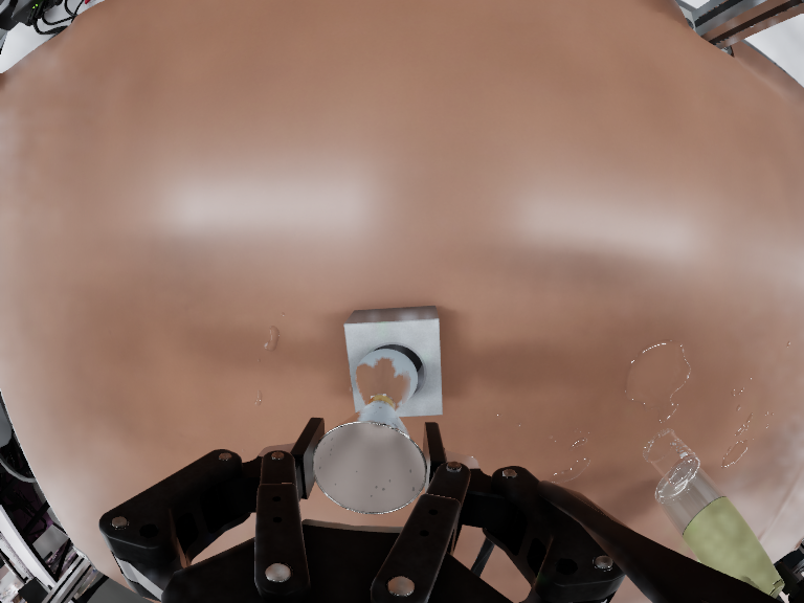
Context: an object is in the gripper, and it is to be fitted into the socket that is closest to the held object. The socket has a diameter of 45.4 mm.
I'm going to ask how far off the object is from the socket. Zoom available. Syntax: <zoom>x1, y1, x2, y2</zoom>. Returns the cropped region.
<zoom>240, 260, 540, 560</zoom>
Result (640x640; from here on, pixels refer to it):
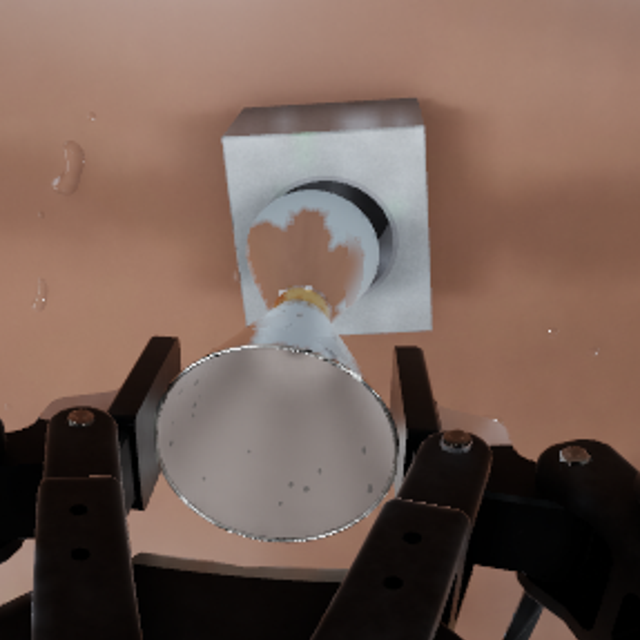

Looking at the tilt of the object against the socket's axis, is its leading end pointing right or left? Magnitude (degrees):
left, 0.3 deg

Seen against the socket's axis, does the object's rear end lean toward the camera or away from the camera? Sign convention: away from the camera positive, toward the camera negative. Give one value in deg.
-5.5

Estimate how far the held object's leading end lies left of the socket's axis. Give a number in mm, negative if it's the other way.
4

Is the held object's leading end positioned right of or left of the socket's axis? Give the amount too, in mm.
left, 4 mm

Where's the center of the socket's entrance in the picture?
[327, 242]

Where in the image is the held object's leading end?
[312, 253]

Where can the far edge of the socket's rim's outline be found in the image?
[316, 298]

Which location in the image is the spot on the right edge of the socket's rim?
[391, 253]

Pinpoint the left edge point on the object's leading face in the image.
[247, 241]

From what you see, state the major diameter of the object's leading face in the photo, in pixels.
133 px

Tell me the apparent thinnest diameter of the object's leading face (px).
123 px

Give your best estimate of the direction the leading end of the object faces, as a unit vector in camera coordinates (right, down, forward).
[0.02, -0.12, 0.99]

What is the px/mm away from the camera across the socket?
2.6

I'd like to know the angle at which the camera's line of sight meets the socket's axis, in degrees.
24.3 deg

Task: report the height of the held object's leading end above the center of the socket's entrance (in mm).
10 mm

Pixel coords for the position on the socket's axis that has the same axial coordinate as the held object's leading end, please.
[325, 254]

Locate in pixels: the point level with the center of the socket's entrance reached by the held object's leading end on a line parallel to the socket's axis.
[314, 241]

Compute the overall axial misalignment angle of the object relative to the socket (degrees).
5.5 deg
